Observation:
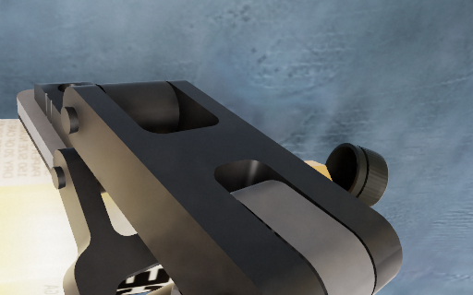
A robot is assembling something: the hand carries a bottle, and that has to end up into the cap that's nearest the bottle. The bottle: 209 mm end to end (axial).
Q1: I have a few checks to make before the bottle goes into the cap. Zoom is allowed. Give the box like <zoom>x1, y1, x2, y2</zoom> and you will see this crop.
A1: <zoom>280, 110, 410, 240</zoom>
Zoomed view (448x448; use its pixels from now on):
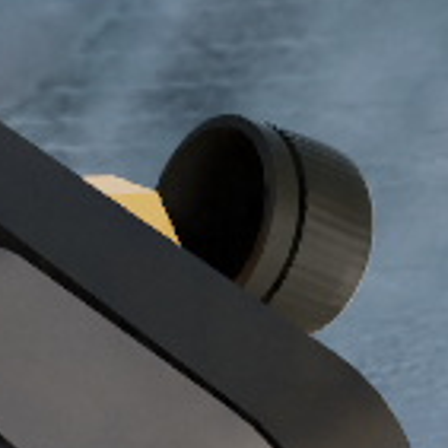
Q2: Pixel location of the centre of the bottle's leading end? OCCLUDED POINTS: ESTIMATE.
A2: [124, 262]
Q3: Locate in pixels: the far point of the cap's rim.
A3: [154, 204]
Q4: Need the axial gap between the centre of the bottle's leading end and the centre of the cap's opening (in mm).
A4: 7
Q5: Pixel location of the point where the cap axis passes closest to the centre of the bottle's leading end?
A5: [157, 202]
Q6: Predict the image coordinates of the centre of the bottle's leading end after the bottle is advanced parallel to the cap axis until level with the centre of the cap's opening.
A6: [170, 273]
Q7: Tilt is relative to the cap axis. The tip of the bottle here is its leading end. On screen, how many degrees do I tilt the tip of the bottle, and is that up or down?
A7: 15°, down
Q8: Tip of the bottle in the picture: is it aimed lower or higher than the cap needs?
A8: higher
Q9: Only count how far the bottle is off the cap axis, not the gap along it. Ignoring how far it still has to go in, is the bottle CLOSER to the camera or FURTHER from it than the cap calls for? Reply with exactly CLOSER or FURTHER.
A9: FURTHER
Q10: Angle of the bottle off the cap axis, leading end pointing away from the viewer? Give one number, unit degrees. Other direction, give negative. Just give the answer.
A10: 11
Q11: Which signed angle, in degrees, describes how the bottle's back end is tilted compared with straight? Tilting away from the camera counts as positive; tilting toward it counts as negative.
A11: -11°
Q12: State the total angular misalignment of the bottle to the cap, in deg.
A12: 18
